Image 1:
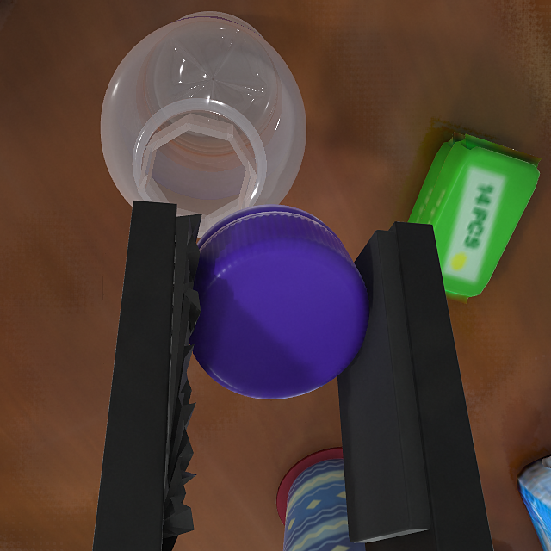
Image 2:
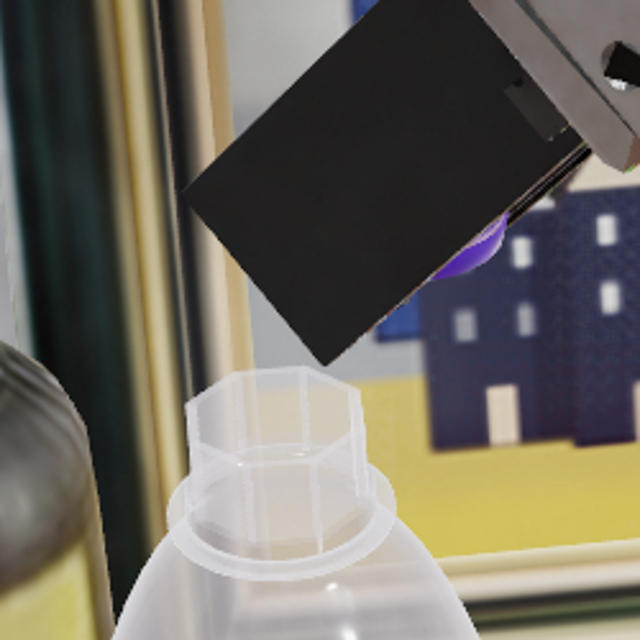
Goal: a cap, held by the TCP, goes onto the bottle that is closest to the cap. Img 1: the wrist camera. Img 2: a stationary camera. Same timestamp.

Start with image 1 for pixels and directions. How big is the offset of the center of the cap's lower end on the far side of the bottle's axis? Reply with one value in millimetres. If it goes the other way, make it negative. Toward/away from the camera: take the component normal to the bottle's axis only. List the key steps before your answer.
Image 1: leading end at (267, 280), bottle at (196, 183)
Image 2: leading end at (390, 225), bottle at (274, 416)
Let g be the gap along the axis, d the offset away from image 1's camera, and s the offset to the right in image 1
s ≈ 13.0 mm
In image 1 it looks 15.2 mm out along the axis: 0.25 g + 0.95 d - 0.19 s = 15.2
In image 2 it looks 23.6 mm out along the axis: 0.83 g - 0.26 d + 0.49 s = 23.6
Solving: g = 24.6 mm, d = 12.1 mm
Answer: 12.1
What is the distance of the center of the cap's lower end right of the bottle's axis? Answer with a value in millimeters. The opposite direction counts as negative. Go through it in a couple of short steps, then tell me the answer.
Leading end at (267, 280), bottle at (196, 183)
Gap along the axis ≈ 24.5 mm
Pushed straight on, it lands at (260, 237)
Its miss has a component of 61.4 px right
Scale that way ≈ 4.73 px/mm
Offset = 61.4 / 4.73 = 13.0 mm
Answer: 13.0
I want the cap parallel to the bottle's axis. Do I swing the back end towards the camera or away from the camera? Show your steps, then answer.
Leading end at (267, 280)
10 mm back along its center line: (275, 308)
If it were straight, that would be at (270, 304)
The difference has a component of 4.1 px away from the camera
At about 5.43 px/mm, that's 4.1 / 5.43 = 0.8 mm
Its back end leans asin(0.8 / 10) = 5° that way, so its leading end points towards the camera
Answer: towards
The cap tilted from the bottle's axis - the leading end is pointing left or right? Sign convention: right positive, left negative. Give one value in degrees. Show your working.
Leading end at (267, 280)
10 mm back along its center line: (275, 308)
If it were straight, that would be at (270, 304)
The difference has a component of 4.6 px right
At about 5.98 px/mm, that's 4.6 / 5.98 = 0.8 mm
Its back end leans asin(0.8 / 10) = 5° that way, so its leading end points left
Answer: -5
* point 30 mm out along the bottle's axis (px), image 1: (190, 228)
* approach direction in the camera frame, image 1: [-0.07, -0.38, 0.92]
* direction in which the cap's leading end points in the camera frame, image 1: [-0.15, -0.45, 0.88]
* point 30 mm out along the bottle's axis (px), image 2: (260, 221)
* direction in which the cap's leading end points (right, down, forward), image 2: [-0.06, 0.85, 0.52]
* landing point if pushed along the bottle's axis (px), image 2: (398, 383)
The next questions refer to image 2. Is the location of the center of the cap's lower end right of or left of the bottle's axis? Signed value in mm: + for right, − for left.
16.6
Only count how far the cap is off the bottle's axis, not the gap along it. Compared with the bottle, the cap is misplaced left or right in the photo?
Right
